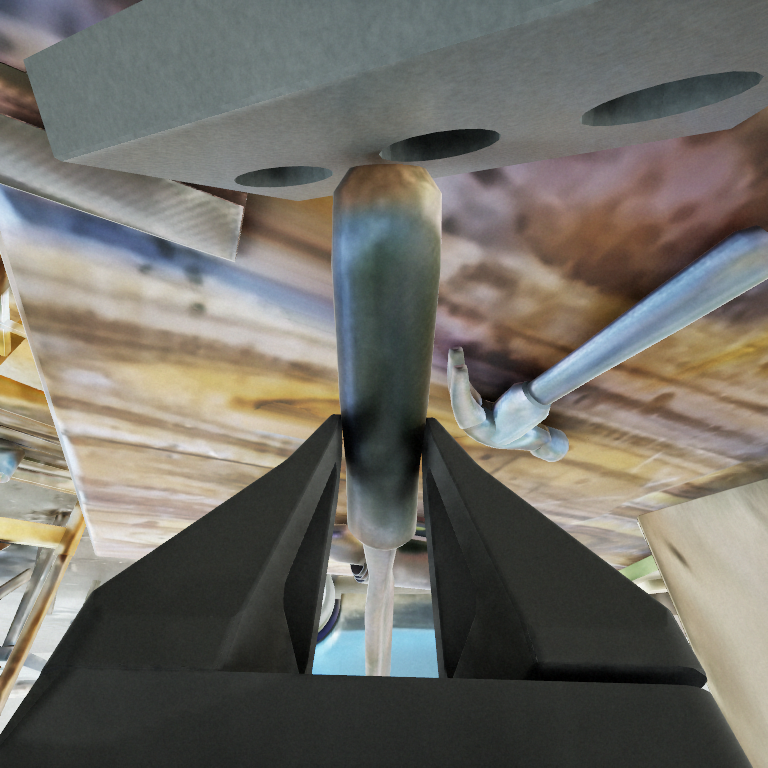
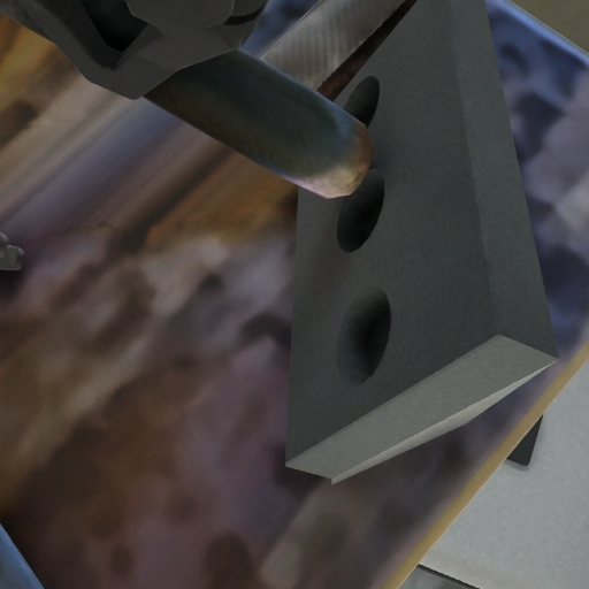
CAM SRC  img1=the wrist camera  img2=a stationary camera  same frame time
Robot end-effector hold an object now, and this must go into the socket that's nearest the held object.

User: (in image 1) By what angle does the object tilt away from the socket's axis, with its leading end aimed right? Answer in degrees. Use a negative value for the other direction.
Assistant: +6.0

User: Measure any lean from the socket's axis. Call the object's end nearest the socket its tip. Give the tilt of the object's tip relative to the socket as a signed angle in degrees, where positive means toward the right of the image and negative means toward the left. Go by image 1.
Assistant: +6.0°

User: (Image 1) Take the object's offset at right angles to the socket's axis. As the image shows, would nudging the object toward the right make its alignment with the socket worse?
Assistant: No

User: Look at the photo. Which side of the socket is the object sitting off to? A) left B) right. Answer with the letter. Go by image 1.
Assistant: A

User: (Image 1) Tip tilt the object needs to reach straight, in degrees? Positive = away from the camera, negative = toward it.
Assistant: +2.5°

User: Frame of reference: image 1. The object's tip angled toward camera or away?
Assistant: toward
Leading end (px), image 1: (387,170)
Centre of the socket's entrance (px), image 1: (438,147)
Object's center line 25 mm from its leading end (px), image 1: (385,278)
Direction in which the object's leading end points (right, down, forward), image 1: [0.01, -0.93, -0.37]
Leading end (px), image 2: (357,168)
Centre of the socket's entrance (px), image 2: (359,210)
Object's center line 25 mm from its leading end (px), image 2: (286,127)
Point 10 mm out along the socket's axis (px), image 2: (331,197)
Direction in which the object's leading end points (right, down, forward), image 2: [0.85, 0.41, 0.33]
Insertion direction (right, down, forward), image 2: [0.85, 0.33, 0.40]
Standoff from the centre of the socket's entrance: 4 mm
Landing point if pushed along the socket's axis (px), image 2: (367,173)
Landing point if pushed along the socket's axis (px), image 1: (385,152)
